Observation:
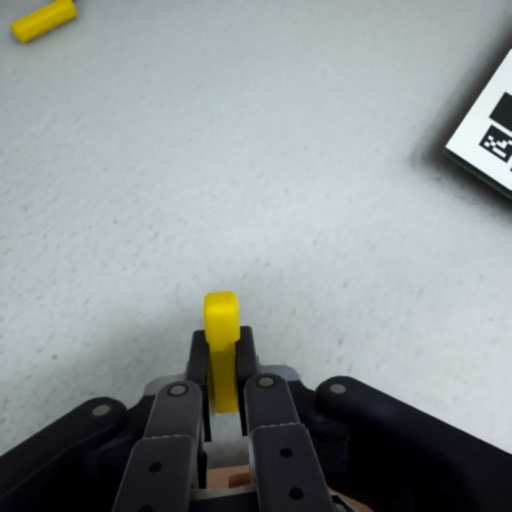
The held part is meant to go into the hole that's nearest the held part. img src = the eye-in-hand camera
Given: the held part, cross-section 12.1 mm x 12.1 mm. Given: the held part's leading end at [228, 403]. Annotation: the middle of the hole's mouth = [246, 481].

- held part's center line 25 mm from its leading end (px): [224, 358]
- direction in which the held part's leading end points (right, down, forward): [0.02, 0.88, 0.48]
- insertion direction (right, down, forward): [0.08, 0.99, -0.12]
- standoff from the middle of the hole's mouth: 3.06 cm
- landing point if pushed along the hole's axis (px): [233, 482]
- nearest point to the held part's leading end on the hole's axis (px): [240, 402]

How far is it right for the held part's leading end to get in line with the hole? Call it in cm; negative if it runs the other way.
+0.51

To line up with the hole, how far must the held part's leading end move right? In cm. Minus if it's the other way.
+0.51

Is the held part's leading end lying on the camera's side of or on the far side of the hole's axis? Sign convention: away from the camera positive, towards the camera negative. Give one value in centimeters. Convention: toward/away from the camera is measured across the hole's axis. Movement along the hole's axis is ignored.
-0.01

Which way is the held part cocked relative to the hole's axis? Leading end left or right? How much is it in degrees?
0°

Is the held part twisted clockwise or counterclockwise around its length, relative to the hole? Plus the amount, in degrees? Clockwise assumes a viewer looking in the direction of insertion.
0°

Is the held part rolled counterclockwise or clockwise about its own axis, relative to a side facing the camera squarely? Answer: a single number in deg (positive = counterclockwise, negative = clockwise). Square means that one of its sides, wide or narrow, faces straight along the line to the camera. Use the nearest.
-2

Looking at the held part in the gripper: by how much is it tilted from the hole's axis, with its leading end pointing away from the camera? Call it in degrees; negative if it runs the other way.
+36

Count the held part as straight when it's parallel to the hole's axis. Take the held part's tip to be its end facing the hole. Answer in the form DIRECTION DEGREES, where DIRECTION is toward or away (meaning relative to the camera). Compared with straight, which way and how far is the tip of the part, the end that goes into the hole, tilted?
away 36

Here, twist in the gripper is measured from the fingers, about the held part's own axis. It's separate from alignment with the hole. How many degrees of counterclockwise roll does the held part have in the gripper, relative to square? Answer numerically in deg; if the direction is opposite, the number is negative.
0
